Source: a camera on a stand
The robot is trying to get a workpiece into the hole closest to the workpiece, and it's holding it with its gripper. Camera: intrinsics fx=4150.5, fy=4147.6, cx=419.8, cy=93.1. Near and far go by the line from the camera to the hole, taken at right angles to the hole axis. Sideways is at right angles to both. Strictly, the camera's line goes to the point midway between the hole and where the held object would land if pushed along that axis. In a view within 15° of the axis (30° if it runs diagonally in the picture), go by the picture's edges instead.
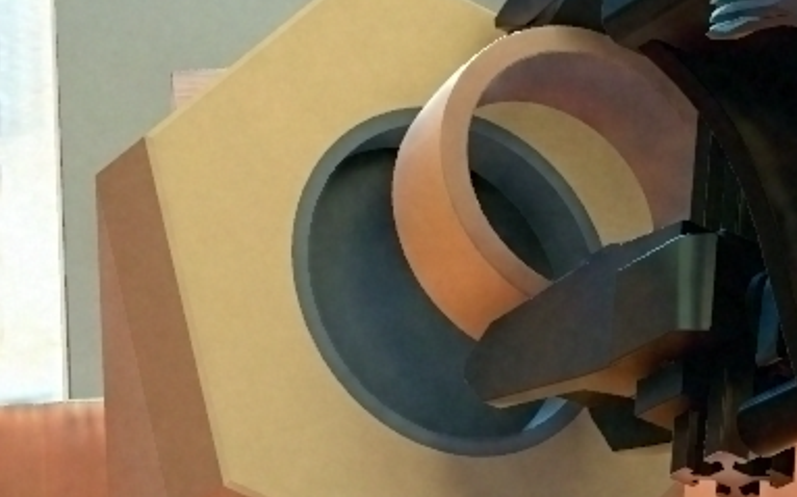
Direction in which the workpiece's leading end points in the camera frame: [-0.40, 0.41, 0.82]
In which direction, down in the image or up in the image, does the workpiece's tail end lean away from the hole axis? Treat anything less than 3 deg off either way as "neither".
Up
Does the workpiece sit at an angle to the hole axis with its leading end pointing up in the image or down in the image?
Down
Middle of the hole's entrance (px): [456, 279]
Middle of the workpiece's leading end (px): [537, 219]
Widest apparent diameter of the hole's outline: 332 px
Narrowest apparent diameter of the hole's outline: 271 px
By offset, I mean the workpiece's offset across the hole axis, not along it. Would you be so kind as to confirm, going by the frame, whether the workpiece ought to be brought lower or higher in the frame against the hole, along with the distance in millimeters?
Lower, 0.7 mm
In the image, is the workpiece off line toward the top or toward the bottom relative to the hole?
Toward the top
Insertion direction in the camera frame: [-0.47, 0.34, 0.81]
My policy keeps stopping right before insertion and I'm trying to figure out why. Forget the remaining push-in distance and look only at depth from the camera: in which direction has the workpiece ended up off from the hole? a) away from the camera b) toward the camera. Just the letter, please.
a
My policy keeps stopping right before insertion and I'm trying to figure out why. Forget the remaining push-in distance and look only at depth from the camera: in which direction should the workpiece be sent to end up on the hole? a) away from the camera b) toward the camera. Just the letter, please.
b
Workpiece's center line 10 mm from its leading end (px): [571, 189]
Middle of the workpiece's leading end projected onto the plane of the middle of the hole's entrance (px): [500, 243]
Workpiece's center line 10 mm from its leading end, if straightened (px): [577, 194]
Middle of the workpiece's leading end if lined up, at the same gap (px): [492, 255]
